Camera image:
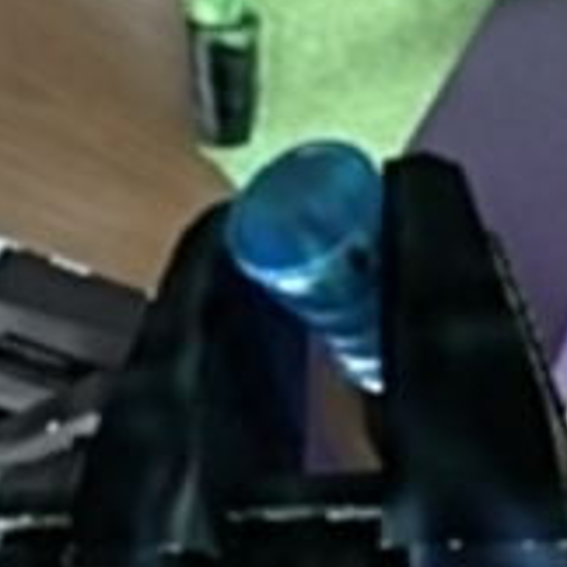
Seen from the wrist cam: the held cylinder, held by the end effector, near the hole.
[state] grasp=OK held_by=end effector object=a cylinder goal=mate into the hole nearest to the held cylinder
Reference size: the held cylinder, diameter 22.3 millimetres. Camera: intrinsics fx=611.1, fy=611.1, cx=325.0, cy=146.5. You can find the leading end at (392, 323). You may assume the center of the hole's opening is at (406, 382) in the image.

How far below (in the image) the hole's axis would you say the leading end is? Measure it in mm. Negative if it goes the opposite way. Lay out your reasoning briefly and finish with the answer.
Leading end at (392, 323), hole at (406, 382)
Gap along the axis ≈ 10.4 mm
Pushed straight in, it lands at (412, 346)
Its miss has a component of 34.3 px toward the top of the picture
Scale that way ≈ 5.59 px/mm
Offset = 34.3 / 5.59 = 6.1 mm
=> -6.1
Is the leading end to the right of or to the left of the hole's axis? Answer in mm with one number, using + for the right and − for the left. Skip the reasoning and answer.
1.8
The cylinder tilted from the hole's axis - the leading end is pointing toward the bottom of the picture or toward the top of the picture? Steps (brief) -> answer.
Leading end at (392, 323)
30 mm back along its center line: (315, 222)
If it were straight, that would be at (314, 235)
The difference has a component of 12.9 px toward the top of the picture
At about 6.17 px/mm, that's 12.9 / 6.17 = 2.1 mm
Its rear end leans asin(2.1 / 30) = 4° that way, so its leading end points toward the bottom of the picture
=> Down
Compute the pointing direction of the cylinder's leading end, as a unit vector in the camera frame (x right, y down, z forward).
[0.42, 0.65, 0.63]
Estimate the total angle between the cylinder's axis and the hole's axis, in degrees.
4°
